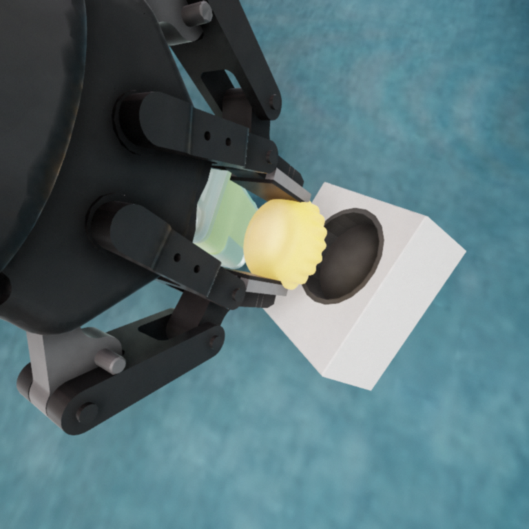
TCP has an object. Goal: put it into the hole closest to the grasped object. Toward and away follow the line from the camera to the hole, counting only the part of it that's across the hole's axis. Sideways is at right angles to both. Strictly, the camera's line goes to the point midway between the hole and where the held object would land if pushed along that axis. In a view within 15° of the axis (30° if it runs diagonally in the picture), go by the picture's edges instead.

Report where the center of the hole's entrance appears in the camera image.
[337, 254]

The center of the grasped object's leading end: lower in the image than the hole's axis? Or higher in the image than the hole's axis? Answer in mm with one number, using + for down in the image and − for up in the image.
7

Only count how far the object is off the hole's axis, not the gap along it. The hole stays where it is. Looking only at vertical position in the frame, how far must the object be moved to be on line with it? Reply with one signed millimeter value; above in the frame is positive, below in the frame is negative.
+7 mm

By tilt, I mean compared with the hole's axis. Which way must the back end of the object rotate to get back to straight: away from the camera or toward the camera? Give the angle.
Away from the camera, 7.7°

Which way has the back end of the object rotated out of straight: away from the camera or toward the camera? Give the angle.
Toward the camera, 7.7°

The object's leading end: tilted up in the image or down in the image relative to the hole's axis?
up

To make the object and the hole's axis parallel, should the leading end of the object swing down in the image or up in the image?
down

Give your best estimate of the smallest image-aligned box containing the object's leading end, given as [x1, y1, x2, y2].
[264, 203, 329, 289]

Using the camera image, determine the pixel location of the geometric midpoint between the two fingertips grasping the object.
[276, 240]

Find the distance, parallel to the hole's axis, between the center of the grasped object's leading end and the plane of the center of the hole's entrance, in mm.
20 mm

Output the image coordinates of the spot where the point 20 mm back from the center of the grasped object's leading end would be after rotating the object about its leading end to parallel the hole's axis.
[263, 229]

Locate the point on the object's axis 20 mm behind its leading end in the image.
[263, 235]

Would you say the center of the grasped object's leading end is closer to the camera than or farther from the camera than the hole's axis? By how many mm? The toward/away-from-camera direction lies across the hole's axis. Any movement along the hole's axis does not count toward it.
farther, 9 mm

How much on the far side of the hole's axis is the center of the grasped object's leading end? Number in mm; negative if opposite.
9

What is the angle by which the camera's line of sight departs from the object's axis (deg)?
46.6°

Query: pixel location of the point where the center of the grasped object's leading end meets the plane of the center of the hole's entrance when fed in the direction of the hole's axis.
[320, 261]

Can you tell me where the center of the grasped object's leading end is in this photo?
[293, 245]
